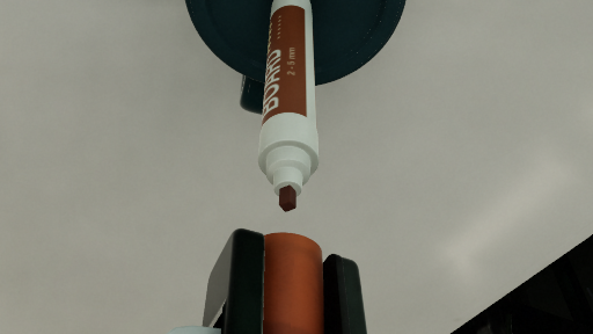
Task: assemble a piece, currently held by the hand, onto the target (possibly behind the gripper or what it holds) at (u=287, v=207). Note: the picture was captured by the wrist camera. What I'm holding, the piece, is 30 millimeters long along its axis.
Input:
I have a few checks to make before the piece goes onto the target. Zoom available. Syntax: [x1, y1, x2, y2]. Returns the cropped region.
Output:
[220, 154, 400, 334]
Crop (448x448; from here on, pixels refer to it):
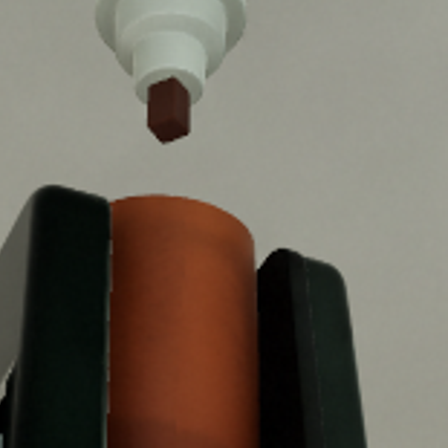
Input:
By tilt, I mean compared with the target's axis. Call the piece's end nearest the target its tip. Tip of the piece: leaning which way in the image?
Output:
Right
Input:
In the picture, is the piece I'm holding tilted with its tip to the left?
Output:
No
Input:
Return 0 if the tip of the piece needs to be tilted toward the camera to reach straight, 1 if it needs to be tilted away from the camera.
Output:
1
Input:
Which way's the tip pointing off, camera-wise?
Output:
Toward the camera.
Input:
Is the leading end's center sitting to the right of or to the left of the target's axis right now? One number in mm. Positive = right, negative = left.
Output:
-0.2
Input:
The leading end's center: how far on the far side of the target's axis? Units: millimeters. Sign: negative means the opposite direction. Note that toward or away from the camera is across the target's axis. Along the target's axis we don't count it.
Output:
-0.1
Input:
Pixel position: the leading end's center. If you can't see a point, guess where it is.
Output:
[164, 242]
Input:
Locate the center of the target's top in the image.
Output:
[168, 131]
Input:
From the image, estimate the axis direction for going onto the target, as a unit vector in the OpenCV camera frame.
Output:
[0.00, -0.71, 0.71]
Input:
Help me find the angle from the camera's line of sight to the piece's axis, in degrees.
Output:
59 degrees
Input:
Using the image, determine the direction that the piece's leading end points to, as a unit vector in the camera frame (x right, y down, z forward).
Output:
[0.05, -0.76, 0.64]
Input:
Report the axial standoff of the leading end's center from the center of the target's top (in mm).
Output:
14.5 mm
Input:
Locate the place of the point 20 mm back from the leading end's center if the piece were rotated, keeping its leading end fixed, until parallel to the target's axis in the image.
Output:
[159, 430]
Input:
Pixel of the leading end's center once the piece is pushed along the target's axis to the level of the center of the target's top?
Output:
[166, 131]
